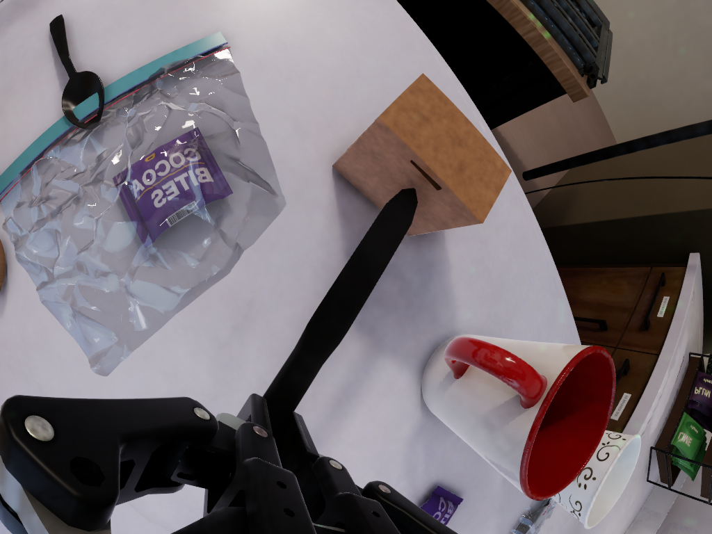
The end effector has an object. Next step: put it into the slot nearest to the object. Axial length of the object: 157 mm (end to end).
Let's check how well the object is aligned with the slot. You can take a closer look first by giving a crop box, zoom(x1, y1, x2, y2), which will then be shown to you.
zoom(330, 130, 500, 300)
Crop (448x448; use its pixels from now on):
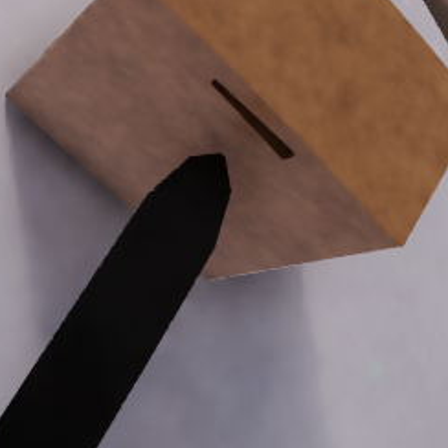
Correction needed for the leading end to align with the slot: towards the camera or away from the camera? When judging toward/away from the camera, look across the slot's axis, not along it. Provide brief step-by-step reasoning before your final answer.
Leading end at (222, 154), slot at (250, 120)
Gap along the axis ≈ 3.1 mm
Pushed straight in, it lands at (231, 143)
Its miss has a component of 29.7 px away from the camera
Scale that way ≈ 2.9 px/mm
Offset = 29.7 / 2.9 = 10.2 mm
=> Towards
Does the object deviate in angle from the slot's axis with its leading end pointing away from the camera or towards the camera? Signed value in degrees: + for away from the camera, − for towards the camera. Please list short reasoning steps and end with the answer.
If it were straight, the object would be seen about 60° from end-on
It's seen about 61° from end-on
Its back end leans 61 - 60 = 1° away from the camera, so its leading end points towards the camera
=> -1
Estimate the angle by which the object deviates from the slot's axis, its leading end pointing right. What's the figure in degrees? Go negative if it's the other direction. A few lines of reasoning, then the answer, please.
Leading end at (222, 154)
50 mm back along its center line: (78, 383)
If it were straight, that would be at (61, 370)
The difference has a component of 20.9 px right
At about 6.1 px/mm, that's 20.9 / 6.1 = 3.4 mm
Its back end leans asin(3.4 / 50) = 4° that way, so its leading end points left
=> -4
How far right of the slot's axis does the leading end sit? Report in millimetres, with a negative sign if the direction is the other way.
-0.3
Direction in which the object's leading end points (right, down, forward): [0.53, -0.82, 0.20]
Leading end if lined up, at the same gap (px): (241, 132)
